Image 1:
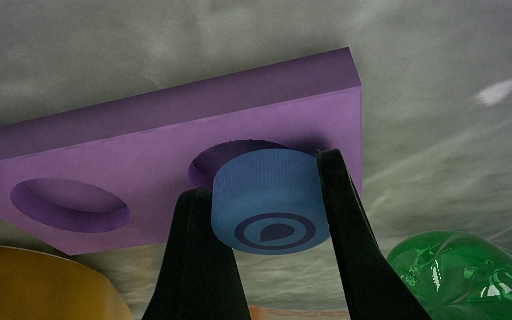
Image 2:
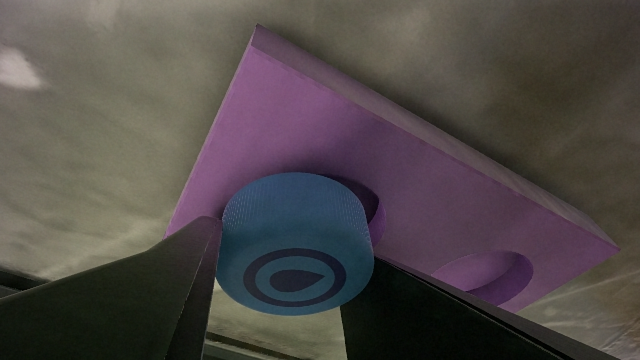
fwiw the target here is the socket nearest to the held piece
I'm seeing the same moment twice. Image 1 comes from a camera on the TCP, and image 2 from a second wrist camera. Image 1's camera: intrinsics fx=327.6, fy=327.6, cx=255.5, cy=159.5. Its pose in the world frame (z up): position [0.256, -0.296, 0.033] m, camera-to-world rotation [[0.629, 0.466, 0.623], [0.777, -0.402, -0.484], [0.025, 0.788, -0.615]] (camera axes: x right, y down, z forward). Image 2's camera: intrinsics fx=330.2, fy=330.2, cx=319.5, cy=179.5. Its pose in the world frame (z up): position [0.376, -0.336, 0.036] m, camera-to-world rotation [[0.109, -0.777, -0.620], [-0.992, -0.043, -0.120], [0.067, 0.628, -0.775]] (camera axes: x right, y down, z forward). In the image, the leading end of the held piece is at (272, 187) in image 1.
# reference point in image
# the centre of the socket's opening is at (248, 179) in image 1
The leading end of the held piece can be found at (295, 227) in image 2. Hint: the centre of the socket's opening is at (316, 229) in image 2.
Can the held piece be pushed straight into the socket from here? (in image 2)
No. Move the held piece 5.1 mm right and 4.3 mm to the far side. Then slide it straight in.
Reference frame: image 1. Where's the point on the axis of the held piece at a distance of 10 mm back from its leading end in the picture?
(274, 218)
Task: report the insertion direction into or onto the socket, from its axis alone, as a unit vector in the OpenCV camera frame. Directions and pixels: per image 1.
[-0.02, -0.79, 0.61]
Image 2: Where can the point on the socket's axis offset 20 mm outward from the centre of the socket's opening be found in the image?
(322, 302)
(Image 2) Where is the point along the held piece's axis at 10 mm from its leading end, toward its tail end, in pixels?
(295, 263)
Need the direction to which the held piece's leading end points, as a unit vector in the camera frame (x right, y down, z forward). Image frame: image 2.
[-0.06, -0.64, 0.76]
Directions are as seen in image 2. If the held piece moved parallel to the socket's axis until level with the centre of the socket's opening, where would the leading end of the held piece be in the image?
(295, 218)
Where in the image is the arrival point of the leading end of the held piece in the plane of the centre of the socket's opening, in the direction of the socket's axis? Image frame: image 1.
(271, 178)
